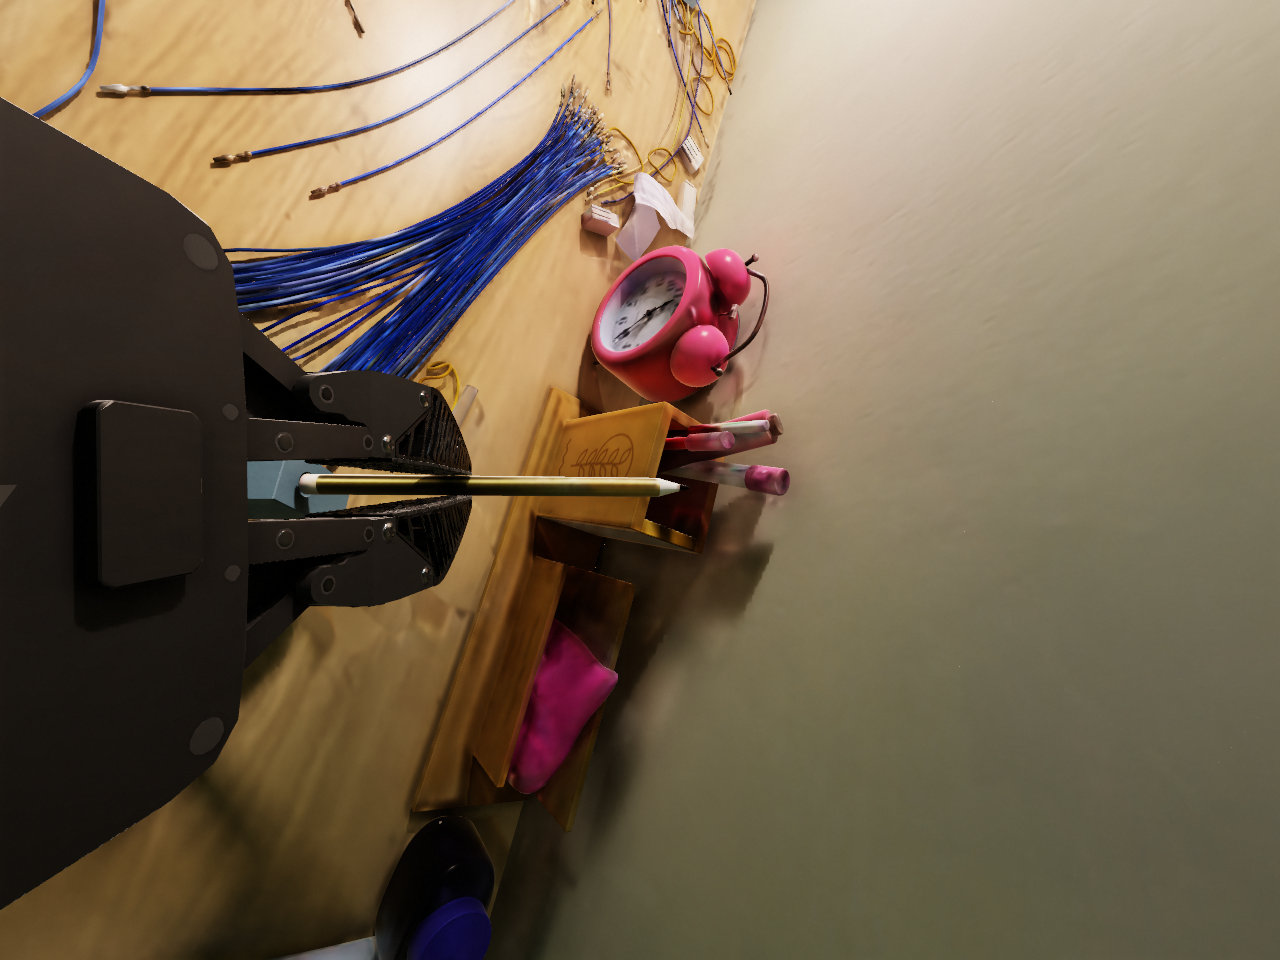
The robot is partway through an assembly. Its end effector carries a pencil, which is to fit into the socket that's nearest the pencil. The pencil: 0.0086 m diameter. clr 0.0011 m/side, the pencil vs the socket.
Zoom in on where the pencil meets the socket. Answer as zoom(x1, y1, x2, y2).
zoom(230, 440, 360, 570)
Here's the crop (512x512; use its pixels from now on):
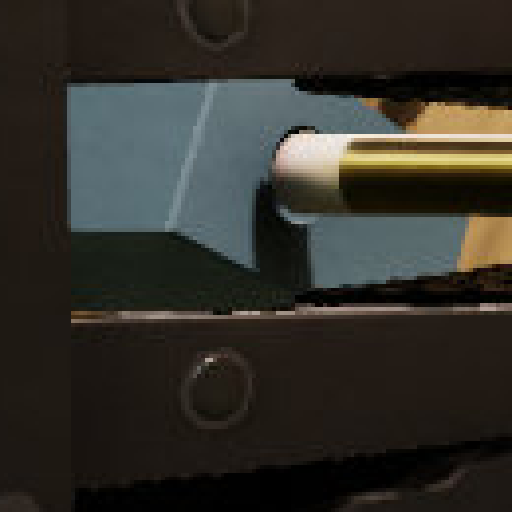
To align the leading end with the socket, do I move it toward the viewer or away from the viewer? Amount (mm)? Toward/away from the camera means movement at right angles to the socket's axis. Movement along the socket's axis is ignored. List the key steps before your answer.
Leading end at [291, 173], socket at [302, 174]
Gap along the axis ≈ 2.0 mm
Pushed straight in, it lands at [270, 173]
Its miss has a component of 31.7 px toward the viewer
Scale that way ≈ 6.1 px/mm
Offset = 31.7 / 6.1 = 5.2 mm
Final answer: 5.2 mm away
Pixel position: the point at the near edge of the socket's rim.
[269, 174]
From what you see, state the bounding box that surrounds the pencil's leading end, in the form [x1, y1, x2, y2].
[265, 133, 316, 214]
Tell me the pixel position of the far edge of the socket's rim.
[334, 175]
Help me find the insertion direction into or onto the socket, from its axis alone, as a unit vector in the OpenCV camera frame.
[-0.99, -0.01, -0.10]
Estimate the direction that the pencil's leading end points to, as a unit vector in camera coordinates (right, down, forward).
[-0.99, -0.01, -0.12]
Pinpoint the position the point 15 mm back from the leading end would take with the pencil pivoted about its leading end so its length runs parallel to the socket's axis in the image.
[442, 175]
